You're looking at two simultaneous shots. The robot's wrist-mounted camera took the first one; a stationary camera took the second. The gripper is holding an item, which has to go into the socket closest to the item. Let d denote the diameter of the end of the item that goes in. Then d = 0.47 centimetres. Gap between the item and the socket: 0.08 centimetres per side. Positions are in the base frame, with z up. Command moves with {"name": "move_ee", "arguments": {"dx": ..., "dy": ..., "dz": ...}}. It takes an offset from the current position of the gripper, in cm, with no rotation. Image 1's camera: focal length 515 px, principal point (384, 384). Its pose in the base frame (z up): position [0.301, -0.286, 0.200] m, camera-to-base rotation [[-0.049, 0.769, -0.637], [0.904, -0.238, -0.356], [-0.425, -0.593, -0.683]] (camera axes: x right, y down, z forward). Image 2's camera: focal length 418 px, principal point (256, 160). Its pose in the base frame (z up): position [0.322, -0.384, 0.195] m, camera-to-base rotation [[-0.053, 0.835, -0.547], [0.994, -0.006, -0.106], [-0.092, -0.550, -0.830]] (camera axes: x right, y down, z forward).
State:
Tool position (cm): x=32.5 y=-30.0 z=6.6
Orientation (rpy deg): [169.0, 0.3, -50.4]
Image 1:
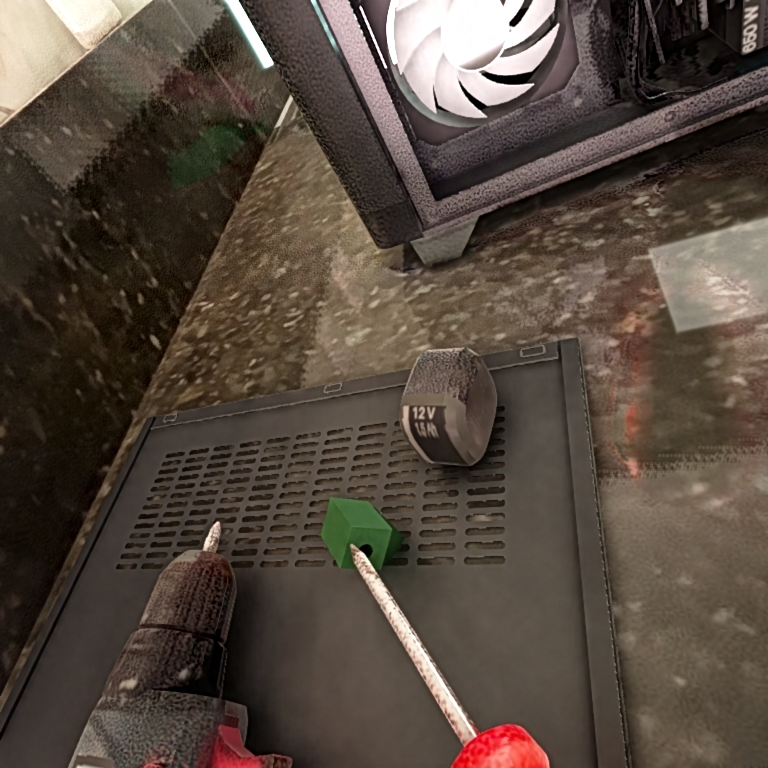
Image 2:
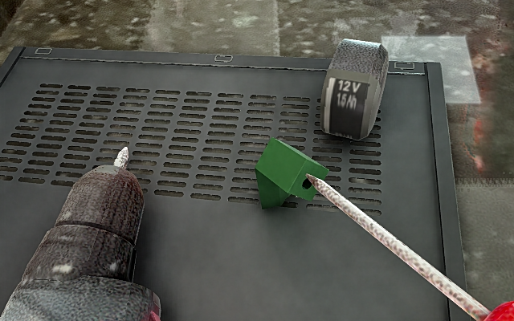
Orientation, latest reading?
[169.0, 0.3, -50.4]
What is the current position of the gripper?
x=32.5 y=-30.0 z=6.6
